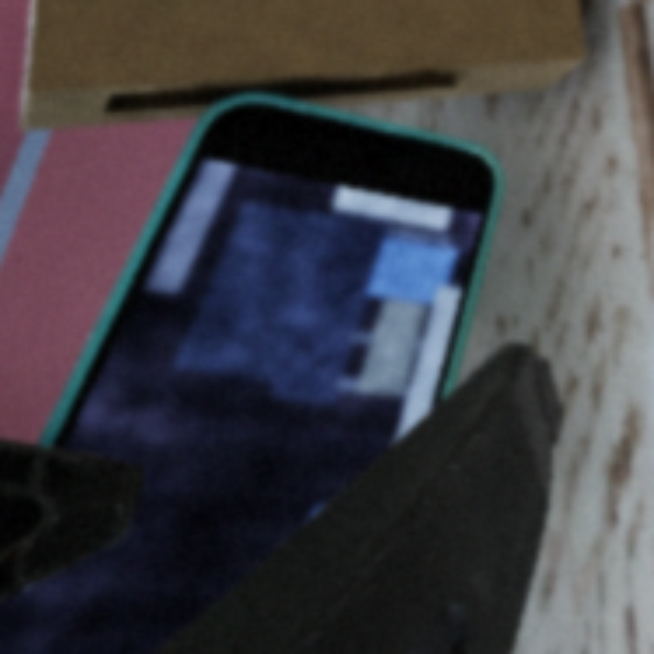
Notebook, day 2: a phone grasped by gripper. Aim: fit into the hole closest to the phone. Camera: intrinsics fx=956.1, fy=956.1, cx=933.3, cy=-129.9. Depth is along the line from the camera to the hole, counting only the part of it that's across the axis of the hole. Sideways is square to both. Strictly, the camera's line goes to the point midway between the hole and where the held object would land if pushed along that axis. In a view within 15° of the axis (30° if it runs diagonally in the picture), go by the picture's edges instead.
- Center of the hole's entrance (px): (305, 90)
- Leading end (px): (371, 125)
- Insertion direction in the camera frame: [-0.27, -0.88, 0.38]
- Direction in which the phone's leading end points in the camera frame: [-0.05, -0.75, 0.66]
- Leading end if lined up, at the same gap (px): (306, 129)
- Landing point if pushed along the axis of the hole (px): (369, 87)
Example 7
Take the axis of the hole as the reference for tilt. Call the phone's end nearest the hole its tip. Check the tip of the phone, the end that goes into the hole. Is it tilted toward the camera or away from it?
Away from it
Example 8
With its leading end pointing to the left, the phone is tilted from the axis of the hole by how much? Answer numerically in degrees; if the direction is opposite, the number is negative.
-19.4
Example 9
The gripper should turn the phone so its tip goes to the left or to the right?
So the tip goes to the left.
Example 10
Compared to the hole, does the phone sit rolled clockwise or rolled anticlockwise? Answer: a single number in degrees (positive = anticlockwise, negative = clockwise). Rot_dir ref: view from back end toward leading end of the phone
0.6
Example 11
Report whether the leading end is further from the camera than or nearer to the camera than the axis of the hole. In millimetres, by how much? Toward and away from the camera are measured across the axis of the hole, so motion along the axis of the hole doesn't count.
Unclear from this view: somewhere between 6 mm nearer and 8 mm further. A closer look or another angle would help.
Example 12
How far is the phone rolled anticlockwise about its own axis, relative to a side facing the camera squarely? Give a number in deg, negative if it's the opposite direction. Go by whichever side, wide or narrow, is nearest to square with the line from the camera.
-7.0
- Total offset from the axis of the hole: 16 mm
